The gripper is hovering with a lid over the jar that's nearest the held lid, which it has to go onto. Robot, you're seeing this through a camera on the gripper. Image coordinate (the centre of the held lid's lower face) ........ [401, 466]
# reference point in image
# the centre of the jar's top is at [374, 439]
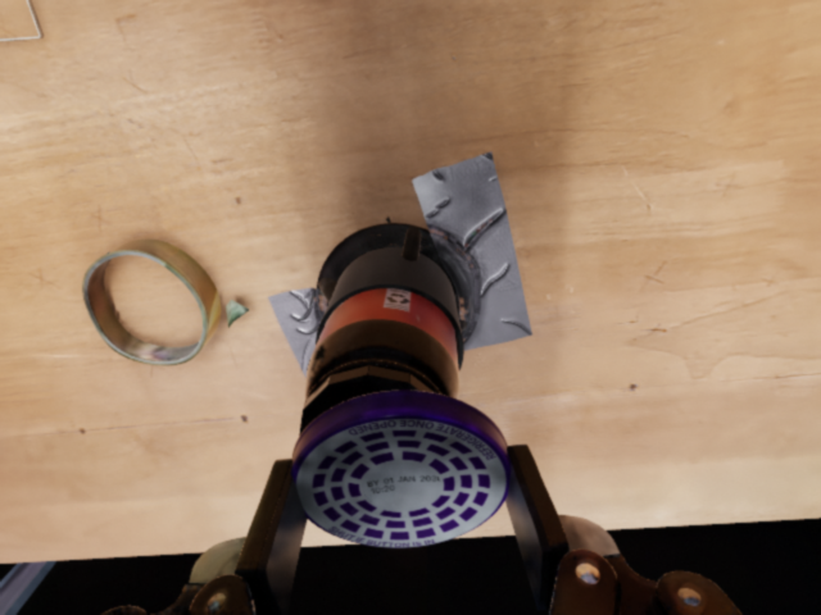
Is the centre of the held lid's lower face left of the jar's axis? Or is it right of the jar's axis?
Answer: right
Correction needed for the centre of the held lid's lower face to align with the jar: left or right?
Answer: left
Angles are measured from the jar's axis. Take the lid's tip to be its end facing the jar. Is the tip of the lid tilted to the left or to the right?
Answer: The tip is tilted to the left.
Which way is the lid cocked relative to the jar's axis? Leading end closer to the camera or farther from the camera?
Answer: closer
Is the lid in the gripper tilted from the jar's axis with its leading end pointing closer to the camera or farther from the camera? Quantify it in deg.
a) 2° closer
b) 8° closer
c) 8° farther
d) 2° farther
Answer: b
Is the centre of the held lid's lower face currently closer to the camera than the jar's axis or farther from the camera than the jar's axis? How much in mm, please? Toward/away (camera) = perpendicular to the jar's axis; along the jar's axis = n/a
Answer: 18.3 mm closer
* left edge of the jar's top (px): [297, 431]
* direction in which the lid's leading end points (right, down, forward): [-0.03, -0.56, 0.83]
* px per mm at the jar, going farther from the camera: 2.0
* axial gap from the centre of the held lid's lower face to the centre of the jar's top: 31.1 mm
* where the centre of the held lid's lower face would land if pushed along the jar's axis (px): [405, 405]
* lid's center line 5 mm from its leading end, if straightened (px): [400, 479]
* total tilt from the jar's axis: 10°
